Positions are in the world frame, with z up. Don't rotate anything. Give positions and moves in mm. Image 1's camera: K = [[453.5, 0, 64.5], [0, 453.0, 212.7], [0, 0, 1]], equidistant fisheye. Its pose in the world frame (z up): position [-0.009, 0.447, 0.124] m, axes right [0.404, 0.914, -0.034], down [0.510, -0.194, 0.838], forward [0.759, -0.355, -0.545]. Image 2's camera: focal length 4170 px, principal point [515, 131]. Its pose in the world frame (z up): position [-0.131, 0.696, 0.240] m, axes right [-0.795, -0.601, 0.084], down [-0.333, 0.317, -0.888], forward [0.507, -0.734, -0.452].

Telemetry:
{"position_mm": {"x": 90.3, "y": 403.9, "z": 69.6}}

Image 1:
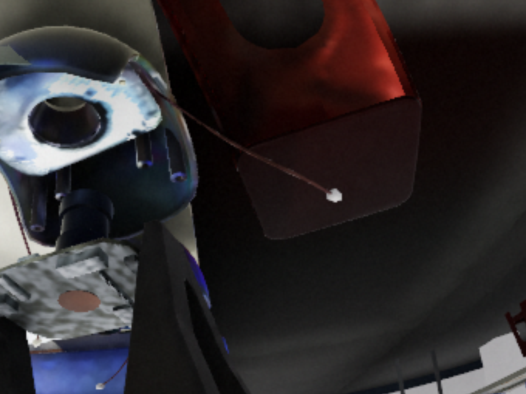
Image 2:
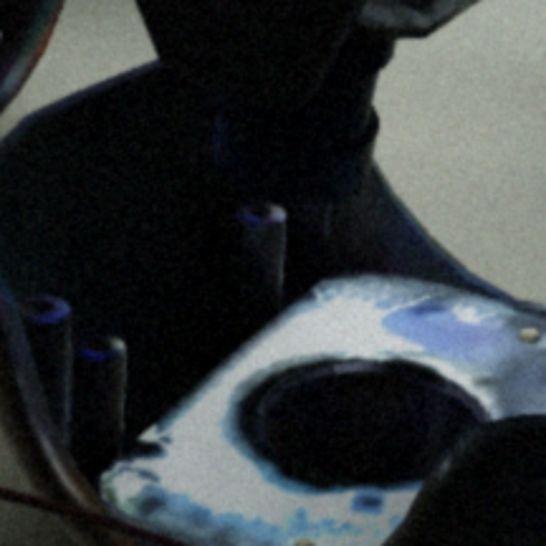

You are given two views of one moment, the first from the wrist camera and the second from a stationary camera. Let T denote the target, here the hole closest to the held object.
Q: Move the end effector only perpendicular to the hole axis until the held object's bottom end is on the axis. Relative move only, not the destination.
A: {"x": -10.3, "y": -4.1, "z": 0.0}
